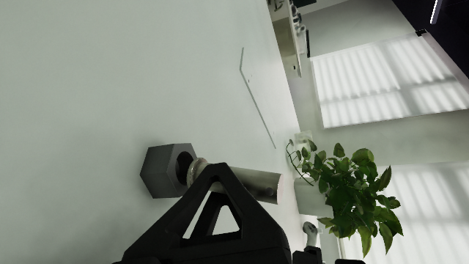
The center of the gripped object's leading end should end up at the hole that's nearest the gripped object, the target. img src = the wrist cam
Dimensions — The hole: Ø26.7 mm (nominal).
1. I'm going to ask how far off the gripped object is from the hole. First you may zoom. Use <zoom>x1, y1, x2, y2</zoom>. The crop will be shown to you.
<zoom>130, 60, 310, 240</zoom>
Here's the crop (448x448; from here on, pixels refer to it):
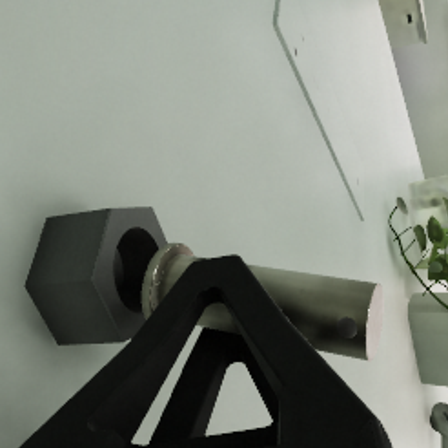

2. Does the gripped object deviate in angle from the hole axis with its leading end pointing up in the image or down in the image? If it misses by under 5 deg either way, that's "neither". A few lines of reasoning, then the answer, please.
Leading end at (166, 285)
50 mm back along its center line: (324, 312)
If it were straight, that would be at (326, 272)
The difference has a component of 40.3 px down in the image
At about 3.82 px/mm, that's 40.3 / 3.82 = 10.5 mm
Its rear end leans asin(10.5 / 50) = 12° that way, so its leading end points up in the image
=> up

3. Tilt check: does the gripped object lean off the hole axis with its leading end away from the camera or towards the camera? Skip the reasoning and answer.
away
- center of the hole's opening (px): (139, 269)
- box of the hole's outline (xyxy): [113, 227, 162, 313]
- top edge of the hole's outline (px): (137, 227)
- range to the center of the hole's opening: 17.9 cm
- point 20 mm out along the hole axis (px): (195, 264)
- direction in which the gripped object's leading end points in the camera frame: [-0.91, -0.07, 0.41]
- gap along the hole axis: 10.3 mm
